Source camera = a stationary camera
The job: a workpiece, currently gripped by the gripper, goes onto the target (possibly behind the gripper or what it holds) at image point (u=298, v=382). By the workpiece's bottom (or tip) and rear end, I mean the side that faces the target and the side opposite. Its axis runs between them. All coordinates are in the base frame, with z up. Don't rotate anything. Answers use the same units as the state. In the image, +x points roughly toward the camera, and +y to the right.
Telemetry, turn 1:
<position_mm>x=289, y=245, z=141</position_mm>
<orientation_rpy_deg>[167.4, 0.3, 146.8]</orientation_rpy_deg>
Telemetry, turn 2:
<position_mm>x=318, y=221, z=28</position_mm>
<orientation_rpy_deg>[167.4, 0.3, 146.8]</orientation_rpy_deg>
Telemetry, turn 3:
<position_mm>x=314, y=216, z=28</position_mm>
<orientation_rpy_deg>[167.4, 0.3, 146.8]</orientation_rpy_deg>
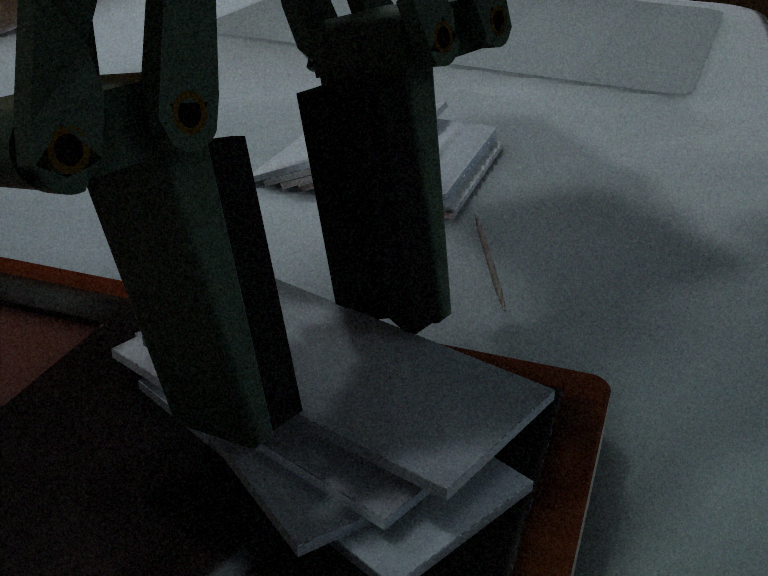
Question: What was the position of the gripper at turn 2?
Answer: x=318, y=221, z=28

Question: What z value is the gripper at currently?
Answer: 28 mm

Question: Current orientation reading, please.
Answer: [167.4, 0.3, 146.8]

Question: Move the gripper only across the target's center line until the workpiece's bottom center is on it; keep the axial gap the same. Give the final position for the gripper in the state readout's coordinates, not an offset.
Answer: x=314, y=208, z=28

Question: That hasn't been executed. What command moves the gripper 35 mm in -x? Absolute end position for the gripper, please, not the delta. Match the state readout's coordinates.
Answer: x=279, y=216, z=28
